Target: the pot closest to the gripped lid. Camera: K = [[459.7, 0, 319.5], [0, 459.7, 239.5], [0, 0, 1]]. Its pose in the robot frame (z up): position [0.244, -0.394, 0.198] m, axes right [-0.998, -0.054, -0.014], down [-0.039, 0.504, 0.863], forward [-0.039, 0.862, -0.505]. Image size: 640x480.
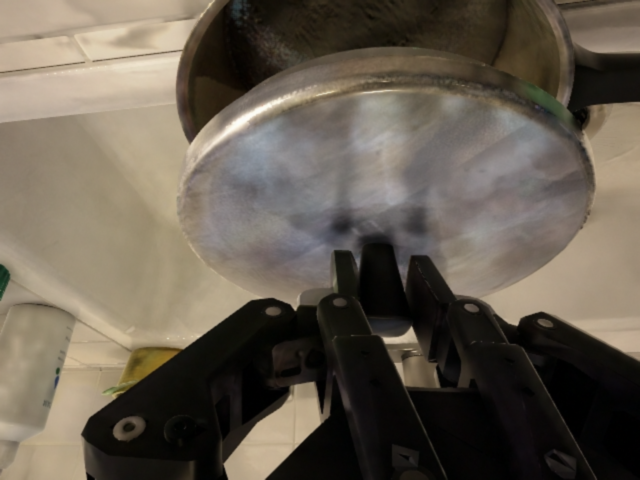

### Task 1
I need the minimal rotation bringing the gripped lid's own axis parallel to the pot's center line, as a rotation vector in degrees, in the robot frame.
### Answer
[-1, 0, 0]
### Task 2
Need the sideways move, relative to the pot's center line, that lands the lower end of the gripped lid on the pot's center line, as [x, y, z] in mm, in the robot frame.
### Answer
[3.2, -10.7, 0.0]
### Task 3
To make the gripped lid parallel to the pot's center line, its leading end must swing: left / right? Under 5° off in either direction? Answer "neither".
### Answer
neither
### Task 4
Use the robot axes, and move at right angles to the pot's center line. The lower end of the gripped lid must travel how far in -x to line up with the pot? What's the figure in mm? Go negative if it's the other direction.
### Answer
-3
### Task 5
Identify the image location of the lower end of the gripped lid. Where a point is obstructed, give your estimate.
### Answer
(374, 193)
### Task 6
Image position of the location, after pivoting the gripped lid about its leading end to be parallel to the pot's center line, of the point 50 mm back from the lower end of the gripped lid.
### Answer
(380, 304)
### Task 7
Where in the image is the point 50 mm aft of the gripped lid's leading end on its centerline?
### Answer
(380, 302)
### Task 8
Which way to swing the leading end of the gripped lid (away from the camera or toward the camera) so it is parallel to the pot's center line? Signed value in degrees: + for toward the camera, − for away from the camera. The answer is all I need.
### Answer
+1
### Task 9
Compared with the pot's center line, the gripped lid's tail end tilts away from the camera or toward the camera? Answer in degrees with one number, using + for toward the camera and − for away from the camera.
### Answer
+1
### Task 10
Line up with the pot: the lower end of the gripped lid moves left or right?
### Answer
left
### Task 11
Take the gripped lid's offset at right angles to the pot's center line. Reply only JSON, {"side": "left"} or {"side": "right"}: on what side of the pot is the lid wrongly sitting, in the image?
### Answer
{"side": "right"}
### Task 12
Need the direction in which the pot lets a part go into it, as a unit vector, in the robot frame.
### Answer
[0.00, 0.00, -1.00]
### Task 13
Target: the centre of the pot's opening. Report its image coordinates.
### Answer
(367, 130)
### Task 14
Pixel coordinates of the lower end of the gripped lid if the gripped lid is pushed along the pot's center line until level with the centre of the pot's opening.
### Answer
(371, 148)
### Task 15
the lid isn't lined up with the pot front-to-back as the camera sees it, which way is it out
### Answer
back, away from the camera
